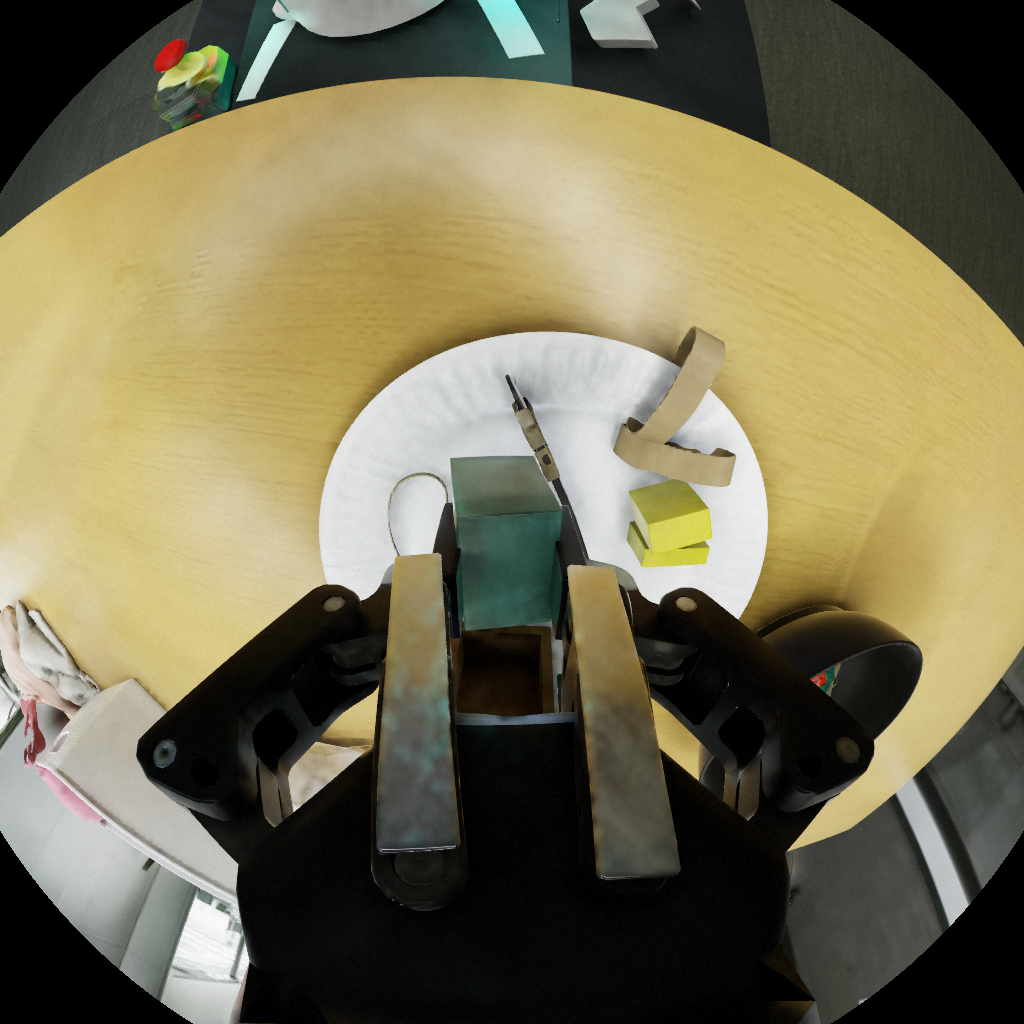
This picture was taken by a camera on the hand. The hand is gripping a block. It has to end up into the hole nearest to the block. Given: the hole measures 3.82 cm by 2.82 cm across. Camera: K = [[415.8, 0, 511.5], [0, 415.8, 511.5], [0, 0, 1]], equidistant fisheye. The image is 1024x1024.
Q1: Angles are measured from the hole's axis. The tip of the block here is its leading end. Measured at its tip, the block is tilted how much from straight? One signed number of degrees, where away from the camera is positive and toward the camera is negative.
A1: +3°
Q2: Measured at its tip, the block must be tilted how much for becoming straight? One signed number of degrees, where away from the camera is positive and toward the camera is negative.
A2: -3°
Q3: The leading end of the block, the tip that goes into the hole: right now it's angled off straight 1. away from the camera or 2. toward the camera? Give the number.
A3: 1
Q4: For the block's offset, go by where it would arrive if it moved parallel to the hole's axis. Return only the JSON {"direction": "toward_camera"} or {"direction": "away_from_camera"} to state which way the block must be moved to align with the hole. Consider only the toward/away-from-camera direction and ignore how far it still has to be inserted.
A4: {"direction": "toward_camera"}
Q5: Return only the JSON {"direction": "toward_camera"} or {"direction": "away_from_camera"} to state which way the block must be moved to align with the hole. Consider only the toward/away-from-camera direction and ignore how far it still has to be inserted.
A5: {"direction": "toward_camera"}
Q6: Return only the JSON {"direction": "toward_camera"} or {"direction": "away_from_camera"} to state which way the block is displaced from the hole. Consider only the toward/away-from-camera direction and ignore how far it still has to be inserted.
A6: {"direction": "away_from_camera"}
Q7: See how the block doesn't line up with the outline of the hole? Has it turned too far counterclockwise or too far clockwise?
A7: counterclockwise
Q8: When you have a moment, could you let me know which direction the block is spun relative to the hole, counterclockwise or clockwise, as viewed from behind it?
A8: Counterclockwise
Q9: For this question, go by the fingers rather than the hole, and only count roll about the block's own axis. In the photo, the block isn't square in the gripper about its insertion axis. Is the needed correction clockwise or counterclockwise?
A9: Clockwise
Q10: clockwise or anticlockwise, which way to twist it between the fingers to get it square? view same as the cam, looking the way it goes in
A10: clockwise
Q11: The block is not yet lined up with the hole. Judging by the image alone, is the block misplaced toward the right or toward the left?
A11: Toward the right
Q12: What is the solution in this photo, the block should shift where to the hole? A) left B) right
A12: A
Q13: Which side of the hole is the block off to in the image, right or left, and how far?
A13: Right, 1 mm
